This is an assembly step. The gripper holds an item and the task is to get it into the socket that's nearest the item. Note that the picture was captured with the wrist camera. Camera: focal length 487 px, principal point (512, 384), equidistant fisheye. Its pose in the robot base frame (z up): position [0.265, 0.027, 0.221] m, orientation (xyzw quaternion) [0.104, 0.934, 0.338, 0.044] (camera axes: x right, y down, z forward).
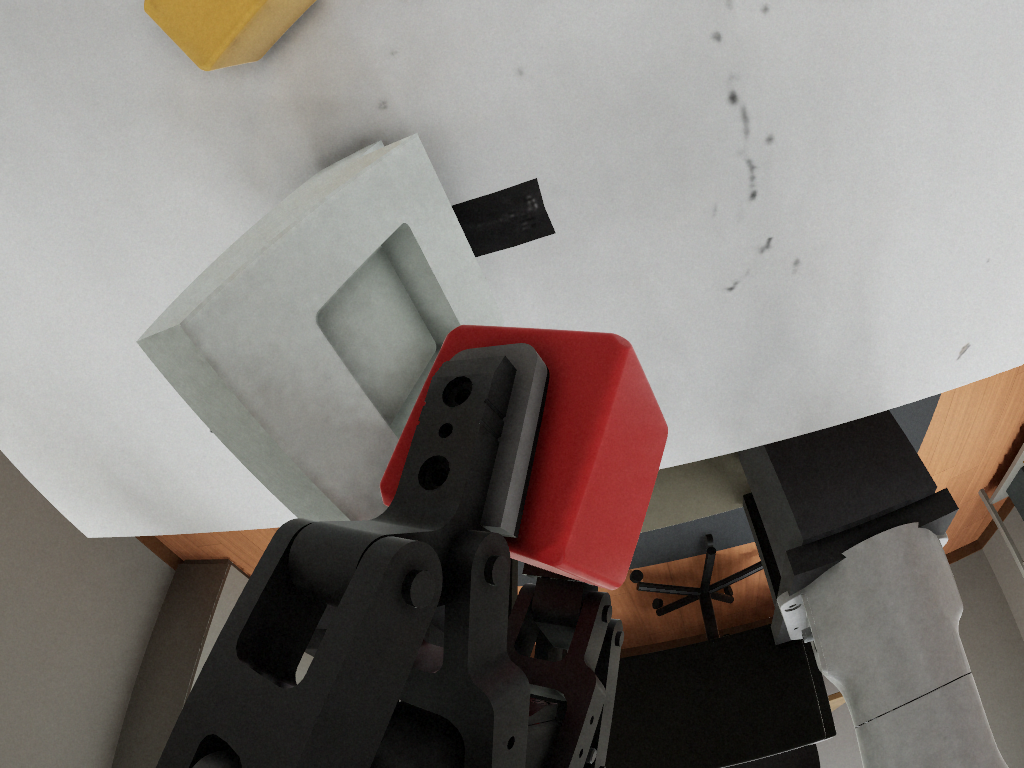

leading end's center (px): (462, 443)
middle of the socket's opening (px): (405, 332)
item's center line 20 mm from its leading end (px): (524, 458)
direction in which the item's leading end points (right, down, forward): [-0.83, -0.11, 0.55]
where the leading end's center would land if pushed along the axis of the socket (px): (398, 442)
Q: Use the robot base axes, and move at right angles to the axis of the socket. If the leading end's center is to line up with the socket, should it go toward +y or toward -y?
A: -y
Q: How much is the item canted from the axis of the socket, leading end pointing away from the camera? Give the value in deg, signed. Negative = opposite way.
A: +6.4
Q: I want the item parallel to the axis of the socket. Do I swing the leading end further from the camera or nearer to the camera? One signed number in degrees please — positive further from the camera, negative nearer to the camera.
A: -6.4
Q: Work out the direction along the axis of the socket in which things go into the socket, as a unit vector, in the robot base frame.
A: [0.94, 0.13, -0.31]
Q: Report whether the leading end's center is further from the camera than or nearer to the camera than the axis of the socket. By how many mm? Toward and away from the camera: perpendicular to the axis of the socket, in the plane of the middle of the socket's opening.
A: 7 mm nearer
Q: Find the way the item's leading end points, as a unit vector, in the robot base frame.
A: [0.87, 0.08, -0.48]
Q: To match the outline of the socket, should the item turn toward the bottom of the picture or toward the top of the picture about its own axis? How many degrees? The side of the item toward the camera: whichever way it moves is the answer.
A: 17.5° up
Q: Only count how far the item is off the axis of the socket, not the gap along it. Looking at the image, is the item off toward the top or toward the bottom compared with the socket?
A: It's off toward the bottom of the image.
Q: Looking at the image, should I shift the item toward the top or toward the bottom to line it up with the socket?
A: Shift it toward the top of the image.
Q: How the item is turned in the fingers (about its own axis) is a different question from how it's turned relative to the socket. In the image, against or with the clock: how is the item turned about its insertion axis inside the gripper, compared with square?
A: against the clock
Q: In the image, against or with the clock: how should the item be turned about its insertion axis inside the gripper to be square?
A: with the clock
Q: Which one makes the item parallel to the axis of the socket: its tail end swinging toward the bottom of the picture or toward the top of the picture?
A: up
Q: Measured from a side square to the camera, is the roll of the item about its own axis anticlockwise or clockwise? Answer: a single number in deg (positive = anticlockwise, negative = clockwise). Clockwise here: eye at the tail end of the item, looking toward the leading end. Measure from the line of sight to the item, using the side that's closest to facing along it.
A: -14.8
